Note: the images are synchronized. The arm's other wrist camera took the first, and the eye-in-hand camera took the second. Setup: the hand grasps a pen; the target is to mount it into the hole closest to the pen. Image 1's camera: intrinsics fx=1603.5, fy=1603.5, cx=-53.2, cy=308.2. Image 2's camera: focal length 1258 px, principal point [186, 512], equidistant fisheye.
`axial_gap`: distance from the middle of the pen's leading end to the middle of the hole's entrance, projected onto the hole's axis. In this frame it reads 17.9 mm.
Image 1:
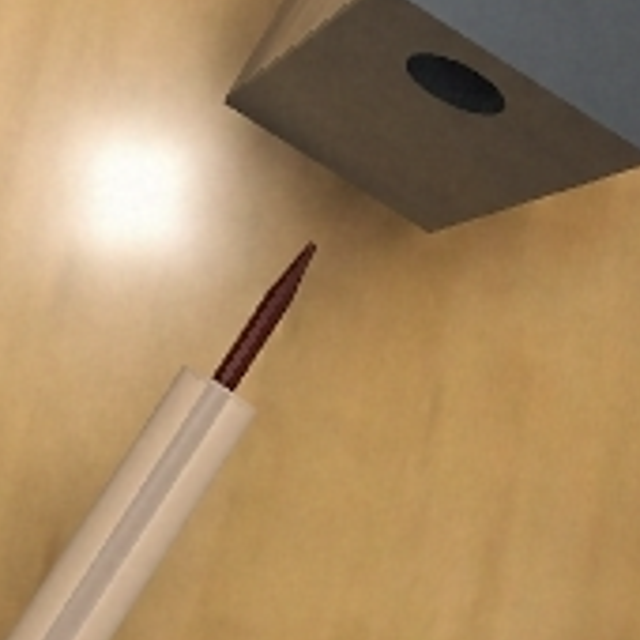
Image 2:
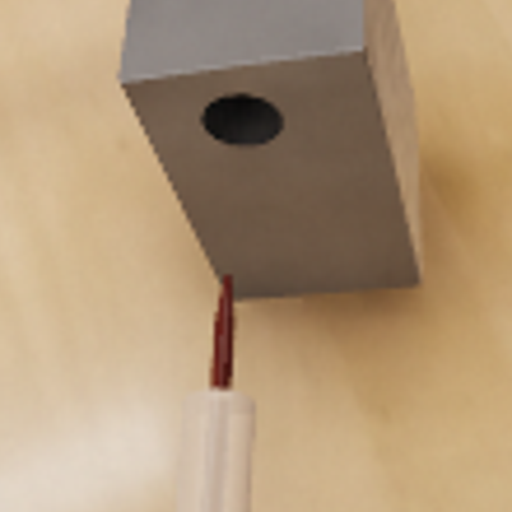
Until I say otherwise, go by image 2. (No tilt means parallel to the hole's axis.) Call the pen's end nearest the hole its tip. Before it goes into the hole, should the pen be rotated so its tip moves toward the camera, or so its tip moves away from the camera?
It should be rotated so its tip moves away from the camera.
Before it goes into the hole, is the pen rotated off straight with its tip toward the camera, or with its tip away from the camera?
It's rotated with its tip toward the camera.
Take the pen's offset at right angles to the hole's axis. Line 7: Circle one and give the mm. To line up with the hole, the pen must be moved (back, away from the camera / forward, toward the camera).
Forward, toward the camera, 6.6 mm
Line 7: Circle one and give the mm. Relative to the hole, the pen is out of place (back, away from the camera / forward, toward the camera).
Back, away from the camera, 6.6 mm
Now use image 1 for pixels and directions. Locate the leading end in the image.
[313, 244]
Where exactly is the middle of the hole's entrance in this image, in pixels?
[455, 84]
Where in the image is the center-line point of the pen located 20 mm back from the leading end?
[196, 425]
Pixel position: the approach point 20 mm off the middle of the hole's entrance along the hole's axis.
[346, 270]
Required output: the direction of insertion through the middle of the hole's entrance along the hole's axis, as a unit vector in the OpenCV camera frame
[0.52, -0.85, 0.12]
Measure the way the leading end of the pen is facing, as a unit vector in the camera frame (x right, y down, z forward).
[0.55, -0.83, 0.04]
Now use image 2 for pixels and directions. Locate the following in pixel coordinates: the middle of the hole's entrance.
[242, 121]
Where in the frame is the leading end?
[227, 275]
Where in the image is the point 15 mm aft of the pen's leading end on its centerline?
[220, 394]
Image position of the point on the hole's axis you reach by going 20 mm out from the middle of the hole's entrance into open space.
[234, 259]
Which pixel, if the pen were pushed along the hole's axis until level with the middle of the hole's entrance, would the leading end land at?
[235, 155]
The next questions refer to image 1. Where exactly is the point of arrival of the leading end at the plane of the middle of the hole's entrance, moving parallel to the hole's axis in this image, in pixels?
[406, 85]
